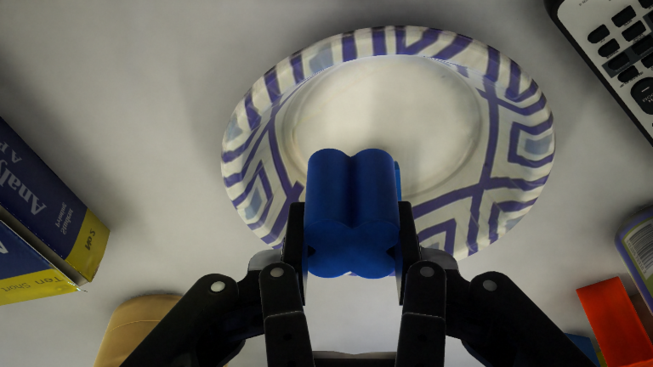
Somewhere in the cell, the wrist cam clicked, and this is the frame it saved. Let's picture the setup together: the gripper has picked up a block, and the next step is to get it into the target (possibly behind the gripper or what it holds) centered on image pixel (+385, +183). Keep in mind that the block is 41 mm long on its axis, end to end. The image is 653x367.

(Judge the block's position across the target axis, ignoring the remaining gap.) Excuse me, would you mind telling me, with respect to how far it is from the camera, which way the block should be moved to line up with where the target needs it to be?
Farther from the camera

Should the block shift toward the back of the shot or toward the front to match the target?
Toward the back

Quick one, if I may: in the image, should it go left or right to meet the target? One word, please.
right

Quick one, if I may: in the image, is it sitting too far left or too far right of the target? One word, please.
left

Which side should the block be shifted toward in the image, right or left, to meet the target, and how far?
Right, 15.3 mm
